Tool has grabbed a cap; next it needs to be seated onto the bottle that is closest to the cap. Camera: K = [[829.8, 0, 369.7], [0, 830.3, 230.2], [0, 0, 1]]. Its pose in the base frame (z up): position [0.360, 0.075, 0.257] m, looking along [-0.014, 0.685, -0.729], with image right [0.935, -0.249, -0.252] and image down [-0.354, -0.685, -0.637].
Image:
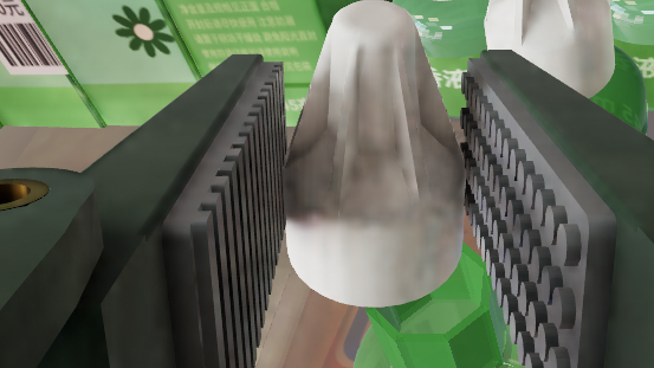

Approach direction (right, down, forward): [0.25, 0.64, 0.73]

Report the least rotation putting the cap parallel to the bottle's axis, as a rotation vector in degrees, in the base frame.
[1, -15, 0]

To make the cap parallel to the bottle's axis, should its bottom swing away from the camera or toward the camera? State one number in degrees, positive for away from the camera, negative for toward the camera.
1
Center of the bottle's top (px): (428, 288)

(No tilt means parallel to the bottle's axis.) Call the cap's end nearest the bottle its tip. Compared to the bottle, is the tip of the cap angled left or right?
Left.

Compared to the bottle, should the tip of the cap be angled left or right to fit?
Right.

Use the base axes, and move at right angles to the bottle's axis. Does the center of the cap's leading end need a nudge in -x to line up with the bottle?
No

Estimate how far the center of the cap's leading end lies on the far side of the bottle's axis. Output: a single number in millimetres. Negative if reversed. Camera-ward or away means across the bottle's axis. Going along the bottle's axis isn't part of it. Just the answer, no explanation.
4
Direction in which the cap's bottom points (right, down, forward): [0.01, 0.72, 0.70]

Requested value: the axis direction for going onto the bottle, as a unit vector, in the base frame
[0.00, 0.00, -1.00]
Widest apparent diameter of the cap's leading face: 174 px
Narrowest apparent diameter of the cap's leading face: 123 px
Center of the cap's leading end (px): (374, 242)

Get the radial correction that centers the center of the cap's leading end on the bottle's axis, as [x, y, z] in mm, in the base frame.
[5.4, -3.6, 0.0]
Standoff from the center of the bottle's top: 11 mm

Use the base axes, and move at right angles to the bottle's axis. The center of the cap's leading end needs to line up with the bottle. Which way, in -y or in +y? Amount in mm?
4 mm -y
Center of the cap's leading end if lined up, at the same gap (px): (414, 245)
